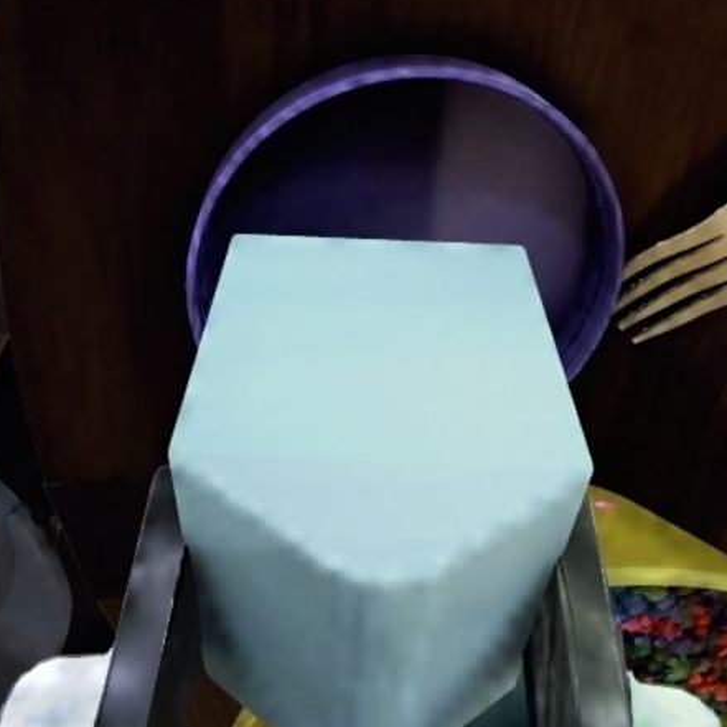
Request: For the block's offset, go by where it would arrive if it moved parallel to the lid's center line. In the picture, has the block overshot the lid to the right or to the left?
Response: It has overshot to the left.
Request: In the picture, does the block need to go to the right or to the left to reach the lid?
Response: It needs to go to the right.
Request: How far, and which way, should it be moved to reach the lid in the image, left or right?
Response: 10 mm right
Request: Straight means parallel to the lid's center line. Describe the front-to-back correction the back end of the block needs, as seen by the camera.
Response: Leaning toward the camera
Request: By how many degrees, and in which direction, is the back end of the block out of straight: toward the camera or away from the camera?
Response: 2°, away from the camera
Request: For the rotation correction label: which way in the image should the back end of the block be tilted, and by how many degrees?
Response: Right, 7°
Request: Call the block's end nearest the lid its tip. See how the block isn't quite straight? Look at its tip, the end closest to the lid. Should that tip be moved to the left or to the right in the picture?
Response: Left
